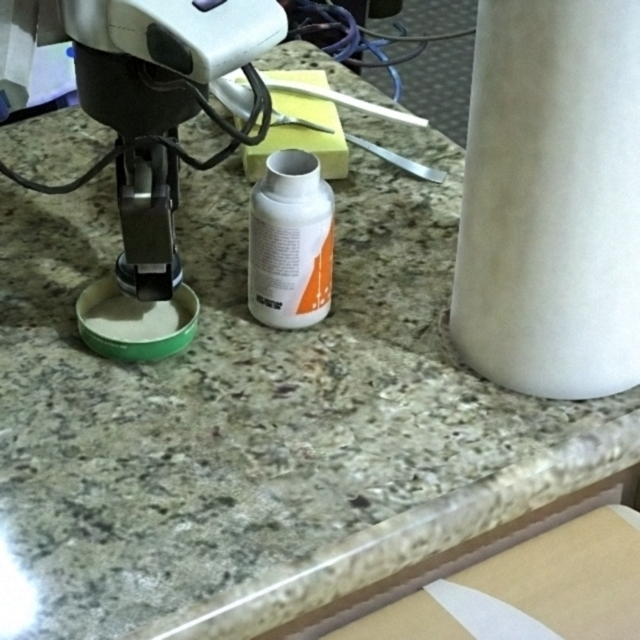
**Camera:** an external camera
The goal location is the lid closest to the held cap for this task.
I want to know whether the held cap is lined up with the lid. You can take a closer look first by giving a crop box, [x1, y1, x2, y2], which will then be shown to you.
[40, 190, 280, 430]
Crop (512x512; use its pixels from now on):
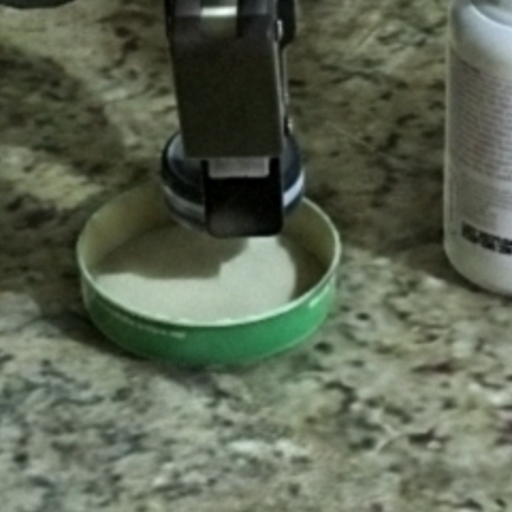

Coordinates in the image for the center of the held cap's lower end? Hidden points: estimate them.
[233, 193]

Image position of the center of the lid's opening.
[208, 246]

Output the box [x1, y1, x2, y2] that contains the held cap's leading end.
[162, 150, 304, 237]

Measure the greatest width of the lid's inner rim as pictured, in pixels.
253

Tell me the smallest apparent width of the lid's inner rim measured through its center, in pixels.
142

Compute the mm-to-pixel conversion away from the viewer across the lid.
2.0

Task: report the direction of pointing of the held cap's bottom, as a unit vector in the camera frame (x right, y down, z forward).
[-0.01, 0.78, 0.63]

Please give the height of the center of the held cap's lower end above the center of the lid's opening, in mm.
4

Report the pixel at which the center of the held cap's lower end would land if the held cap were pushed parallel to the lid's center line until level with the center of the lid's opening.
[233, 204]

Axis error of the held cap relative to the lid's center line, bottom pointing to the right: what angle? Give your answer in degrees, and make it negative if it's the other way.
1.5

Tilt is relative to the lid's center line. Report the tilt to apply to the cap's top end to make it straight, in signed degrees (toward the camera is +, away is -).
-4.0°

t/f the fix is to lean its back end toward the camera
false

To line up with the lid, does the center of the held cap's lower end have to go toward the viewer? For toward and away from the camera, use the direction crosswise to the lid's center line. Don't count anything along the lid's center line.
yes

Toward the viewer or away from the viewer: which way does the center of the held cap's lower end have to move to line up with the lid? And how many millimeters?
21 mm toward
